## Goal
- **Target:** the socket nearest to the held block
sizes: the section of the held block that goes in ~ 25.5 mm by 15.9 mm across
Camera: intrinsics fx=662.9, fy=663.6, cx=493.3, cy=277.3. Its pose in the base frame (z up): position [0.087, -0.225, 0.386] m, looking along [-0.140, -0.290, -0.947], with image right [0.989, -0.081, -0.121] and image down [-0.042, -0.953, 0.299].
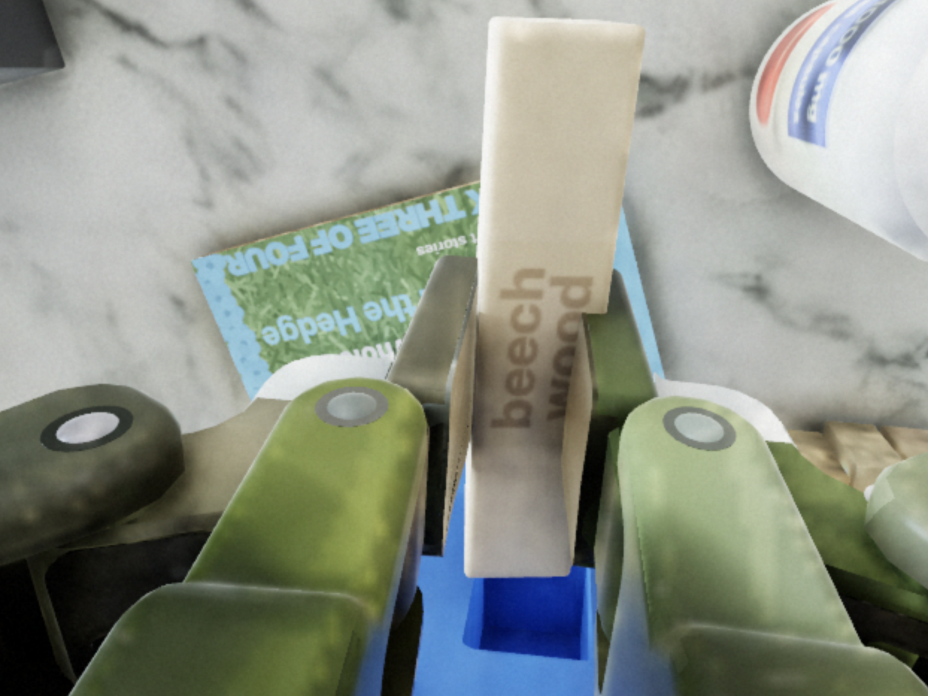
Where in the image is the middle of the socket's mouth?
[532, 581]

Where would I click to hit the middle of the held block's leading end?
[512, 517]

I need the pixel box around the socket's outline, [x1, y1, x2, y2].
[460, 520, 593, 662]

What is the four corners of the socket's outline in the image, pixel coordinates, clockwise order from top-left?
[485, 520], [588, 529], [593, 662], [460, 647]

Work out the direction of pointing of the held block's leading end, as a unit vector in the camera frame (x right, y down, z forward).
[-0.03, 0.92, 0.38]

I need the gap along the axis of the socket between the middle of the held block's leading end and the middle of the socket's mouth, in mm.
12.4

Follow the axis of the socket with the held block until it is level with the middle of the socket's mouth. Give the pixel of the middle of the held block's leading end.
[510, 580]

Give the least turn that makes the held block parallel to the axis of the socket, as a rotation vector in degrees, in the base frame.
[-5, 0, 1]

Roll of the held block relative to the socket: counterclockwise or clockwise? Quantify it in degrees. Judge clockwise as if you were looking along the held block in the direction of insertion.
9 degrees counterclockwise

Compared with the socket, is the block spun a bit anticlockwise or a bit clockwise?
anticlockwise

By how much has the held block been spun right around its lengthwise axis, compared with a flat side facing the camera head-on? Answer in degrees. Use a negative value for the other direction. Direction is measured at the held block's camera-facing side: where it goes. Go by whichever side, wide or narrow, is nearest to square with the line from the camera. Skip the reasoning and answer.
6

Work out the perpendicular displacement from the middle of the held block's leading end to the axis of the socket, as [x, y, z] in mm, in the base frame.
[3.6, -0.4, -0.3]

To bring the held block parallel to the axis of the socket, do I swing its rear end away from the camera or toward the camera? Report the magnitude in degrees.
5 degrees away

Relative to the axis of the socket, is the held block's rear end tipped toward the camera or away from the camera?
Toward

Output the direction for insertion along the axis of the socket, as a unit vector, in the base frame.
[-0.11, -0.99, 0.00]

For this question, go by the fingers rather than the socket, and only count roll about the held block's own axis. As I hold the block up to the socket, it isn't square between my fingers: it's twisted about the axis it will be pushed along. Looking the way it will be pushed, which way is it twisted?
Counterclockwise

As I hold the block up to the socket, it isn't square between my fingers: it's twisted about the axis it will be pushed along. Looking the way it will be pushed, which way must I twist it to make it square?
Clockwise
